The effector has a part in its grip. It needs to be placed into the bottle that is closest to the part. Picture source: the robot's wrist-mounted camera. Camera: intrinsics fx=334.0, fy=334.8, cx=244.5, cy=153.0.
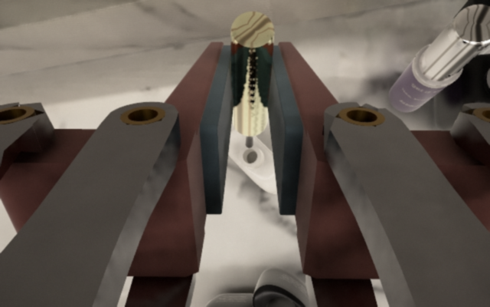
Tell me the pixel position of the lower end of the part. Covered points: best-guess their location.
(249, 144)
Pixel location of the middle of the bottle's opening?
(250, 156)
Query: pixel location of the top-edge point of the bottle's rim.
(250, 148)
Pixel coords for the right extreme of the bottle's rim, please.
(257, 156)
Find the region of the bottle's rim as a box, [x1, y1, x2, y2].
[242, 148, 257, 163]
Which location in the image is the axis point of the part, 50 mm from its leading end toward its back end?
(250, 101)
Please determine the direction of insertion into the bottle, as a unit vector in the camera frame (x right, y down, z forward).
[0.19, 0.11, 0.98]
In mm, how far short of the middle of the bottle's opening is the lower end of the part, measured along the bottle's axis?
Unclear when looking along the axis: about 0 to 4 mm. A look from the side would help.
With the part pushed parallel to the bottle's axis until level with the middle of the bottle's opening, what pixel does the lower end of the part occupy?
(249, 144)
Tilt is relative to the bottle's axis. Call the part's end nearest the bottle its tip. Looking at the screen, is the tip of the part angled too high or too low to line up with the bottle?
Too low
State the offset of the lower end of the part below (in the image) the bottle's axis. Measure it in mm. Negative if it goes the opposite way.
-5.9
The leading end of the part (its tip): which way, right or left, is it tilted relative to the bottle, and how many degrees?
Left, 11°
